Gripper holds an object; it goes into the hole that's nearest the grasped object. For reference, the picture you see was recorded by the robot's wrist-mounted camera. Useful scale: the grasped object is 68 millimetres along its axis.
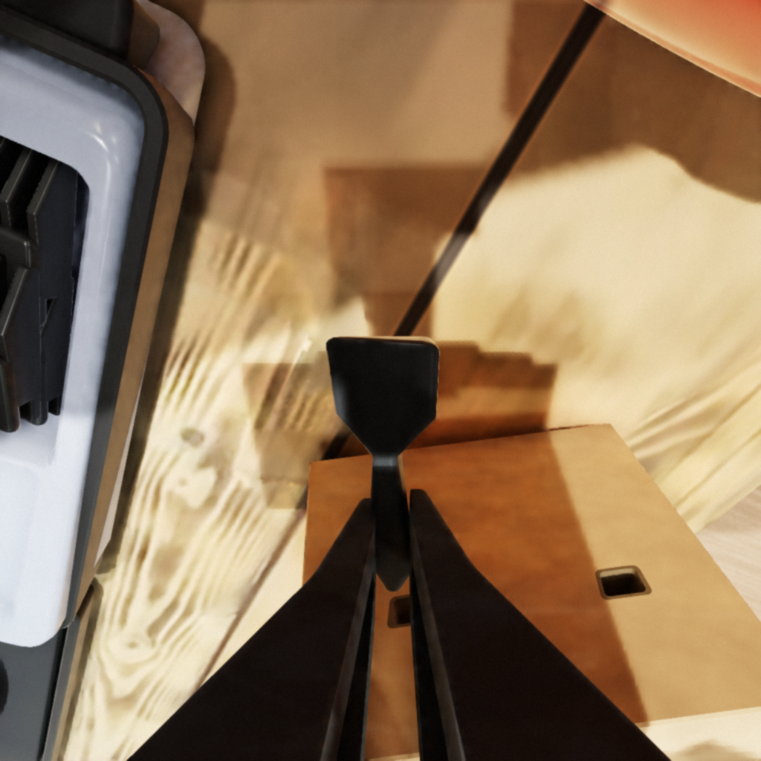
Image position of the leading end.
(395, 585)

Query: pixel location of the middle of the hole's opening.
(411, 609)

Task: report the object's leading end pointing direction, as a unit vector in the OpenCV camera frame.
[0.05, 0.84, 0.54]

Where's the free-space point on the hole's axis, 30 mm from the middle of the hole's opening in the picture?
(402, 531)

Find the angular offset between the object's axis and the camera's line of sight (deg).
35

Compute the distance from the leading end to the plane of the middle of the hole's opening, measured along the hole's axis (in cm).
1.62

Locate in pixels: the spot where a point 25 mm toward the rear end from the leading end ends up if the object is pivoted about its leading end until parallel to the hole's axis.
(384, 510)

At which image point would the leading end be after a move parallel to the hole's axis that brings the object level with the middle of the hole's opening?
(400, 625)

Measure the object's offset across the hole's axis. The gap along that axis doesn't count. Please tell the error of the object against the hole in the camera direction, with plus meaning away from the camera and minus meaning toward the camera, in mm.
-3.8 mm

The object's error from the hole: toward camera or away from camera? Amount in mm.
Toward camera, 3.8 mm.

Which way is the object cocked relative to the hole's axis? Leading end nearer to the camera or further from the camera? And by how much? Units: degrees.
1° further

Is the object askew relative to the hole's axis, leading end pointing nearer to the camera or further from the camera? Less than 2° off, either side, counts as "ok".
ok

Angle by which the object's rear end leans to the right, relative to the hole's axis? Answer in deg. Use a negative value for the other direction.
3
